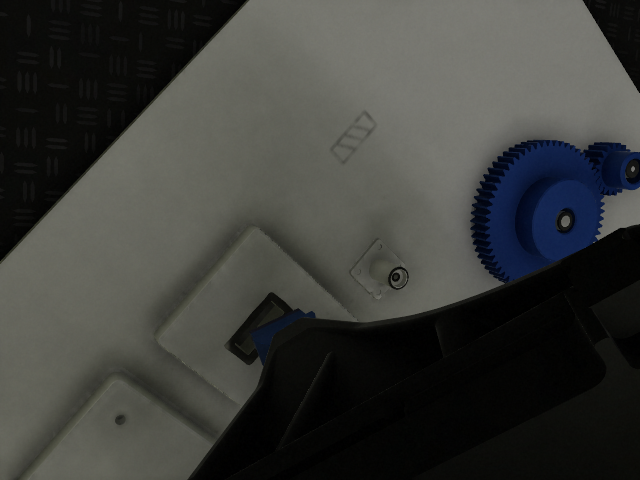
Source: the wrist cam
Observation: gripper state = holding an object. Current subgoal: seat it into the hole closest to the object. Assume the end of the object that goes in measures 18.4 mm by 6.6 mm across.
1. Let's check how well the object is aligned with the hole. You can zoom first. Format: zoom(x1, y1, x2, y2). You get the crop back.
zoom(210, 280, 340, 410)
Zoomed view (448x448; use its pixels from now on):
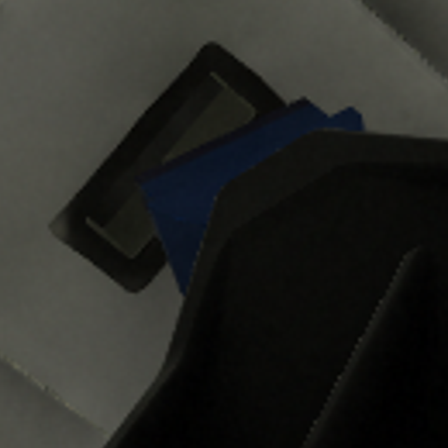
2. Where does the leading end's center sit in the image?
[230, 165]
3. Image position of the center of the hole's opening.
[173, 167]
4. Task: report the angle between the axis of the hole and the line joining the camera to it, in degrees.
26
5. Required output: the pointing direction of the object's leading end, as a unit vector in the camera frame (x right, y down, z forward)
[-0.40, -0.19, 0.89]
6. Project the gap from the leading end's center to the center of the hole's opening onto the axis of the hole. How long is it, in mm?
9.4 mm
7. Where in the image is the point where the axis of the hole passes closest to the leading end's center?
[205, 195]
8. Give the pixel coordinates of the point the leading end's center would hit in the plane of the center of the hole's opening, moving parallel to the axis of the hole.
[197, 138]
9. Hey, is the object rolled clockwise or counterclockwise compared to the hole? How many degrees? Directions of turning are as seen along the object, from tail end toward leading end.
27 degrees clockwise
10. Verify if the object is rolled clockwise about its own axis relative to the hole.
yes
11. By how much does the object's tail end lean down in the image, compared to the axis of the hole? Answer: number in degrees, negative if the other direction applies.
+1
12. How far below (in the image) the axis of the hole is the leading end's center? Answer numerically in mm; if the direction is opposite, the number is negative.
-2.7
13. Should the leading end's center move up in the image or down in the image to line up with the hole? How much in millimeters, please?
2.7 mm down
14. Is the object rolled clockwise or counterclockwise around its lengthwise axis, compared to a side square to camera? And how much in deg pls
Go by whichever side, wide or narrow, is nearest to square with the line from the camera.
25 degrees clockwise
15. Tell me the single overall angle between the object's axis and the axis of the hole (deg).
1
